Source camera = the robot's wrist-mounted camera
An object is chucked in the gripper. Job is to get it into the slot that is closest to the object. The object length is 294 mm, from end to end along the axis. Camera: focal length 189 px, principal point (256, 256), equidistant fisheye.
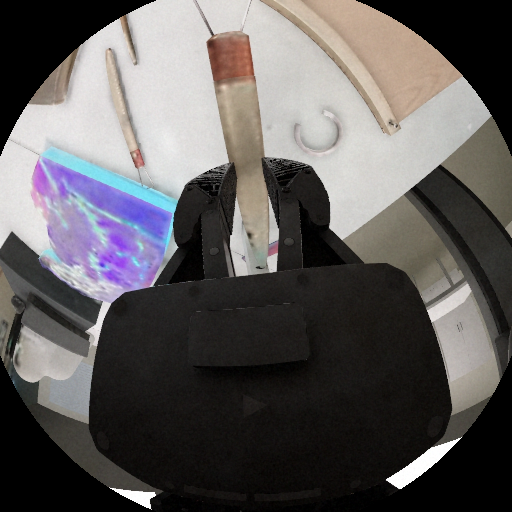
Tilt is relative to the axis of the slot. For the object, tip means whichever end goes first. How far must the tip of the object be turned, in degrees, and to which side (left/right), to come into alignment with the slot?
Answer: 10 degrees, left

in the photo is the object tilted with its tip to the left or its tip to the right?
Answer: right

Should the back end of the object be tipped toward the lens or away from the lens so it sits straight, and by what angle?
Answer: Away from the lens, 2°

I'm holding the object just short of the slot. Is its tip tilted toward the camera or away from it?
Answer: Away from the camera.

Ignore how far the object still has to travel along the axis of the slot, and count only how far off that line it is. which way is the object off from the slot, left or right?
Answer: right

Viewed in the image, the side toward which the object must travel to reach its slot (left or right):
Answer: Left

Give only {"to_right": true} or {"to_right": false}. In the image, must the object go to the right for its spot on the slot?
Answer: {"to_right": false}
